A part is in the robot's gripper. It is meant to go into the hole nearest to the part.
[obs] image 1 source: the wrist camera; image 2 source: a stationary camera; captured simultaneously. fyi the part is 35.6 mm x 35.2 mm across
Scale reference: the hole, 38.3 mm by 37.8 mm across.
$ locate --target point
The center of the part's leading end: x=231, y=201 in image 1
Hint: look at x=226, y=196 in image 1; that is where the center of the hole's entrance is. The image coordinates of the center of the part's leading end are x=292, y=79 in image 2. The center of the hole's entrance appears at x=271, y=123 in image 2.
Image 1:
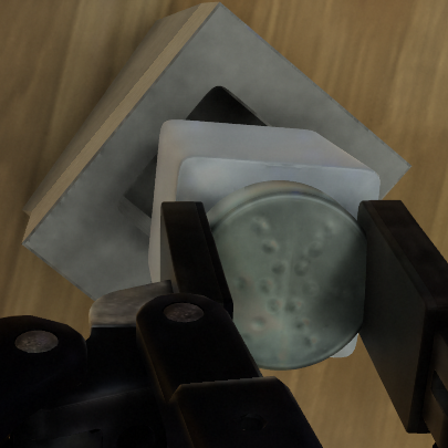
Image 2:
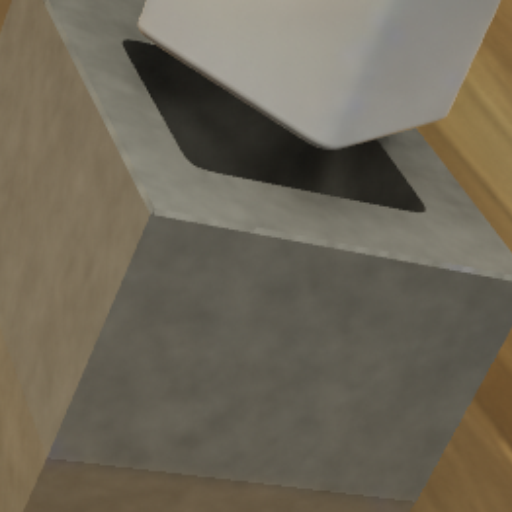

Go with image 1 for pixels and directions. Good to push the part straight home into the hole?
Not yet. Turn the part 34.7° clockwise, as seen from its back end. Then guide it straight in.
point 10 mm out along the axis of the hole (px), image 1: x=232, y=204
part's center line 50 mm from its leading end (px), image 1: x=269, y=259
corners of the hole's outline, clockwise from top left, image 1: x=217, y=80, x=342, y=185, x=235, y=306, x=112, y=207
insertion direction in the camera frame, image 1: [0.00, -0.22, 0.98]
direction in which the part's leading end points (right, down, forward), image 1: [0.00, -0.24, 0.97]
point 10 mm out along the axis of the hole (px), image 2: x=298, y=63
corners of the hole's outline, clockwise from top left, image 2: x=117, y=36, x=339, y=86, x=432, y=216, x=190, y=167
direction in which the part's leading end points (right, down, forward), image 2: [-0.34, 0.83, 0.45]
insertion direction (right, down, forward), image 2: [-0.36, 0.81, 0.45]
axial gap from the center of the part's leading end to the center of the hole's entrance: 7.6 mm
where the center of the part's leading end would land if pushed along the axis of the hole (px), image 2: x=272, y=125
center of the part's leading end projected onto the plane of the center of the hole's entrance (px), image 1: x=227, y=195
